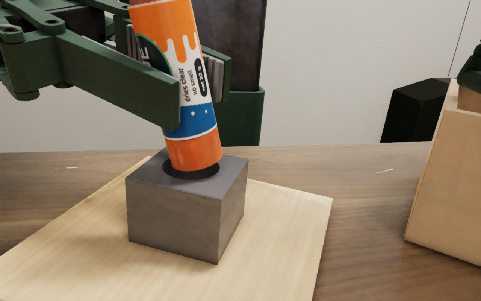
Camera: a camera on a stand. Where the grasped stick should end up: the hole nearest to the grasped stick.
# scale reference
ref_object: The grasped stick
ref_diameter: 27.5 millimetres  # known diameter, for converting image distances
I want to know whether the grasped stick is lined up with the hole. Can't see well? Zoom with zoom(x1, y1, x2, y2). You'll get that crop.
zoom(60, 0, 360, 300)
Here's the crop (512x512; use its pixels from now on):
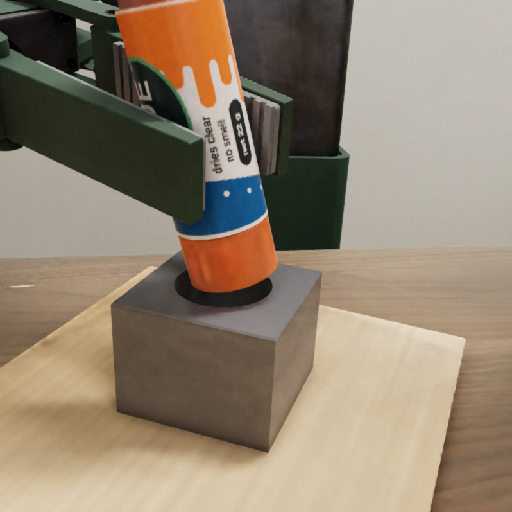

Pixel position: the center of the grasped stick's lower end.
[234, 271]

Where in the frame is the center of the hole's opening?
[223, 283]

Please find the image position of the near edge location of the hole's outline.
[222, 307]

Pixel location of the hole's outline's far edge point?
[224, 263]

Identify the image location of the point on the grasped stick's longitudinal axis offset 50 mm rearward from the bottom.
[195, 109]

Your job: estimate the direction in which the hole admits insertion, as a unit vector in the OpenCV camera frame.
[-0.08, 0.91, 0.40]

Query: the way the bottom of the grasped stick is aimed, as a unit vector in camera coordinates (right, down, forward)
[0.17, 0.90, 0.41]

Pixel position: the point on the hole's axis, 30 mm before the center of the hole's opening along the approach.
[226, 192]

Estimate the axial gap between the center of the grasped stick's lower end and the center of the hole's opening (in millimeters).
6 mm

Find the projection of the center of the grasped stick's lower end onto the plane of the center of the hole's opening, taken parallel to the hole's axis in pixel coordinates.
[234, 287]

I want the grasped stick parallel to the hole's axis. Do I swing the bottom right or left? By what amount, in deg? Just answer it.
left, 14 deg

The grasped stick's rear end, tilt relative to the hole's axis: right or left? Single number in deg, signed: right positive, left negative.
-14

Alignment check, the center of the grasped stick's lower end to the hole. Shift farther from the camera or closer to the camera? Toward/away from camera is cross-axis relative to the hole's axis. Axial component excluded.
farther

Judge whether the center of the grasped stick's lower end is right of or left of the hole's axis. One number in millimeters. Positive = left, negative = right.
-3

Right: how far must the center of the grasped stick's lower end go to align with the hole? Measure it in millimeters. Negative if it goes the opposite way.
-3
